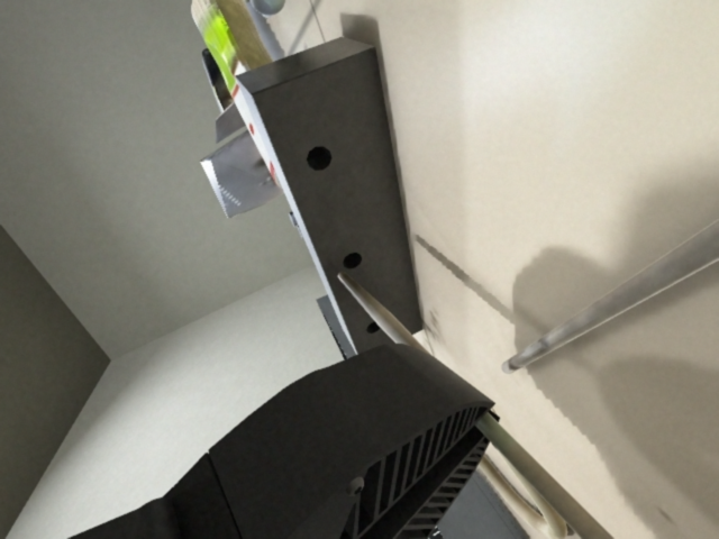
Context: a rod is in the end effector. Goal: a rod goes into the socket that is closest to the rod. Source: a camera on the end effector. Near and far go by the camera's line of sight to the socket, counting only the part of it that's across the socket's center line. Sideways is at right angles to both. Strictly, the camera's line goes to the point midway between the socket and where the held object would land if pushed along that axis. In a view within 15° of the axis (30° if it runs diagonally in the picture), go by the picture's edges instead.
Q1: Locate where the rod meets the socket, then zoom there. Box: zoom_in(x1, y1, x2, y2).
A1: zoom_in(280, 230, 400, 350)
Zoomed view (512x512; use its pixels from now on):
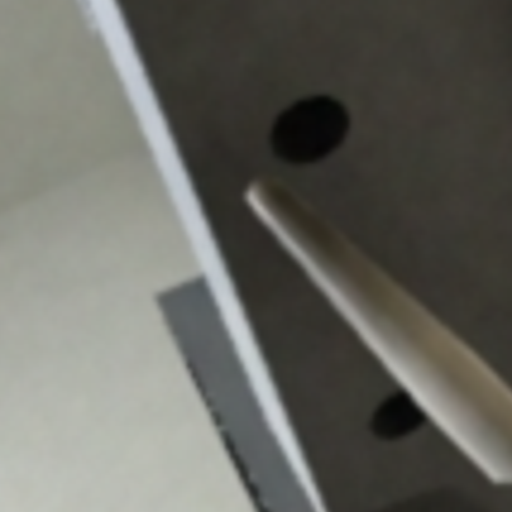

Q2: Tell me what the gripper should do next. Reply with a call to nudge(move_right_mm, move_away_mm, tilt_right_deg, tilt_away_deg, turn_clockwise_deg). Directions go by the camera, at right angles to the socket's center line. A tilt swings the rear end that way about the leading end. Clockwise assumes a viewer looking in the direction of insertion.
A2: nudge(7.6, -0.3, -7, 5, 0)
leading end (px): (264, 191)
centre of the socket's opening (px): (309, 130)
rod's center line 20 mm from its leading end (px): (355, 285)
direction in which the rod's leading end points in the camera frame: [-0.47, -0.44, 0.77]
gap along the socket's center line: 3.6 mm
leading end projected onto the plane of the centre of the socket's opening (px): (252, 172)
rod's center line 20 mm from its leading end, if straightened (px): (342, 312)
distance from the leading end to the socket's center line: 7.6 mm
